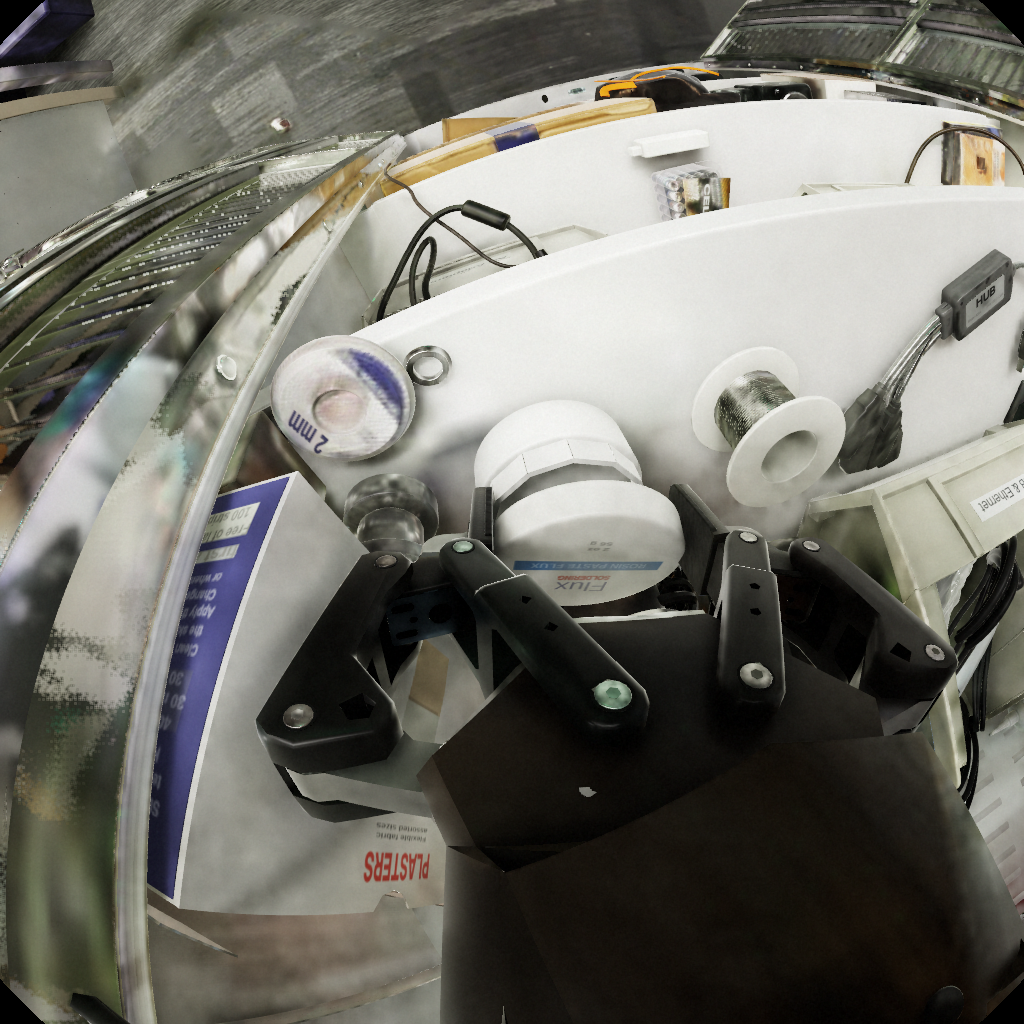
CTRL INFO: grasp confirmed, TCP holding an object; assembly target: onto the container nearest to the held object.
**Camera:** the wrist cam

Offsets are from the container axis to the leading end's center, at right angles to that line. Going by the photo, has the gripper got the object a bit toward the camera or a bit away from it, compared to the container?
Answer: A bit toward the camera, 1.4 mm.
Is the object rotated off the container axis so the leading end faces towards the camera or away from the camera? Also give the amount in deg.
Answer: Towards, 7°
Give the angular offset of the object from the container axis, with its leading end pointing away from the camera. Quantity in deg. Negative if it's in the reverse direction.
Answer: -7
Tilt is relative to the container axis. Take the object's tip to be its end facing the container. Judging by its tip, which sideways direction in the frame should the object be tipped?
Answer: Left
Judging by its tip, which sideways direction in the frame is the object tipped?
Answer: Right
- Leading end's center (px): (584, 535)
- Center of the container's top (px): (568, 520)
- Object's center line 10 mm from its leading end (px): (588, 562)
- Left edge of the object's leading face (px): (493, 550)
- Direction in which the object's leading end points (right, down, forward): [-0.04, -0.84, 0.55]
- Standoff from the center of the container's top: 9.5 mm
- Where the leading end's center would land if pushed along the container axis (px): (578, 514)
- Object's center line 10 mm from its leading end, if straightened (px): (592, 559)
